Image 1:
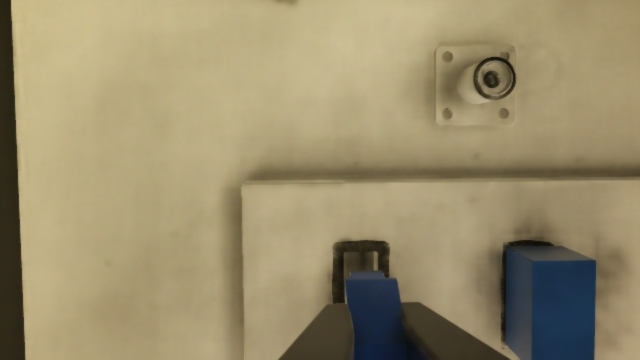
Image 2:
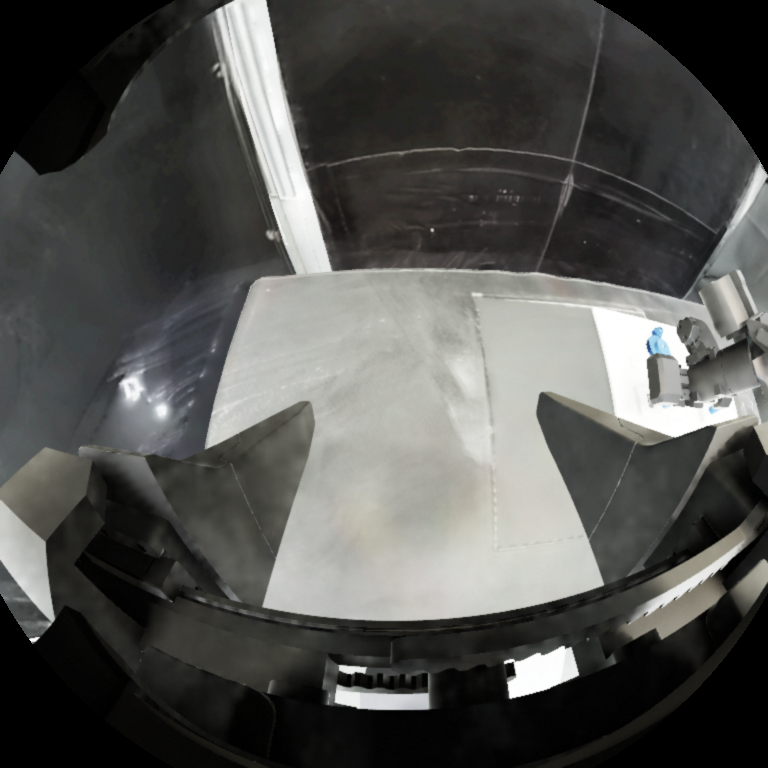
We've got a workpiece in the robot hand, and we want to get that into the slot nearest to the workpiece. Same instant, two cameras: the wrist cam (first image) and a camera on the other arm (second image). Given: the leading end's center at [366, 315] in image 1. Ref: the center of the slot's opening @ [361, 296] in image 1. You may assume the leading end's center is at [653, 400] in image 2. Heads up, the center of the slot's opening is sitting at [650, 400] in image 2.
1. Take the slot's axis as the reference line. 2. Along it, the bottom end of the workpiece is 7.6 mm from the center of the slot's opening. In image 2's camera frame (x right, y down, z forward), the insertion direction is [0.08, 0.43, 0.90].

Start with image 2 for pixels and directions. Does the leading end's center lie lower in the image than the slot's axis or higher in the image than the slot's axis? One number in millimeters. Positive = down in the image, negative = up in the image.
1.9
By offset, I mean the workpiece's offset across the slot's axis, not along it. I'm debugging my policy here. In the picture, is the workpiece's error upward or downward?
Downward
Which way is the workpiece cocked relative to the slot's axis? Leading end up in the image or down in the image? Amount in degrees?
Up, 3 deg
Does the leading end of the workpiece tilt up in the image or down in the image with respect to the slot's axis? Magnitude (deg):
Up, 3 deg
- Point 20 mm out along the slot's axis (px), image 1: [369, 325]
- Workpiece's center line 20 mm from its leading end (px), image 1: [375, 356]
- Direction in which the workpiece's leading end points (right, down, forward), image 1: [-0.01, -0.13, 0.99]
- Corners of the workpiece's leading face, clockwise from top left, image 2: [651, 394], [653, 394], [655, 405], [653, 405]
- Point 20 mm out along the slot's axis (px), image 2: [657, 396]
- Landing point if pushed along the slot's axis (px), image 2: [650, 402]
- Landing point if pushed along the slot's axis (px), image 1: [363, 305]
